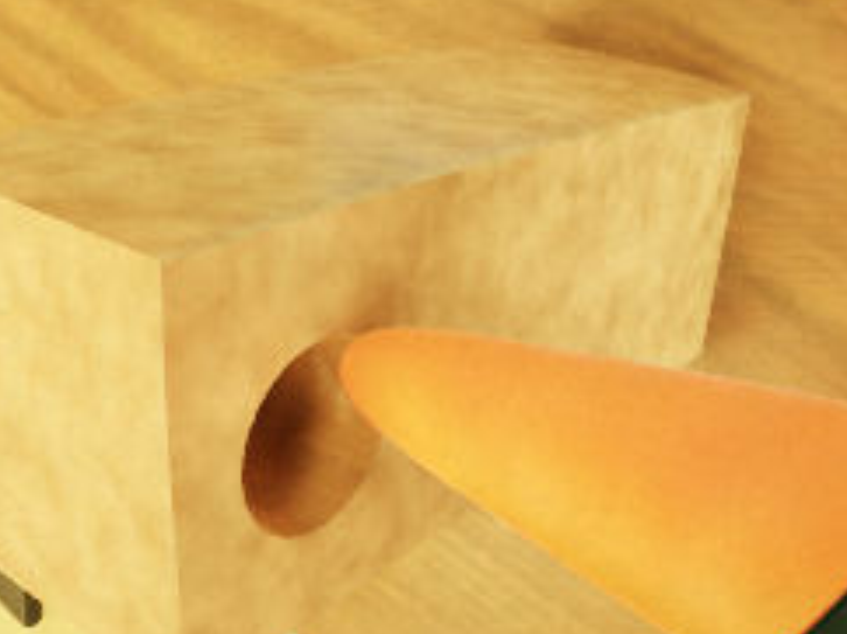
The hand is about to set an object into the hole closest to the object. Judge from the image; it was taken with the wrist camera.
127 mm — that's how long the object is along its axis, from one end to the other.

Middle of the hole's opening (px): [319, 438]
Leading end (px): [348, 357]
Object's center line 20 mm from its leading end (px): [545, 439]
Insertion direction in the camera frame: [-0.86, -0.35, 0.36]
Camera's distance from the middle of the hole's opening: 10.1 cm
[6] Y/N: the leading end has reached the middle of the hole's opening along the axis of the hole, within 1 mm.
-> Yes
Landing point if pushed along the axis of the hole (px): [348, 357]
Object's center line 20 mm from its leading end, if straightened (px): [540, 438]
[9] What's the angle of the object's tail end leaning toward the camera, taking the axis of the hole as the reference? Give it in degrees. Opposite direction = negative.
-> -3
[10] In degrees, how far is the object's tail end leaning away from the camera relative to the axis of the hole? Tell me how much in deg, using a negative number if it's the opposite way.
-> 3
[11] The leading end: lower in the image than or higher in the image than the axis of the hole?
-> Higher
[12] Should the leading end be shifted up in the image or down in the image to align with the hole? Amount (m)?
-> 0.007 m down
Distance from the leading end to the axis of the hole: 0.007 m
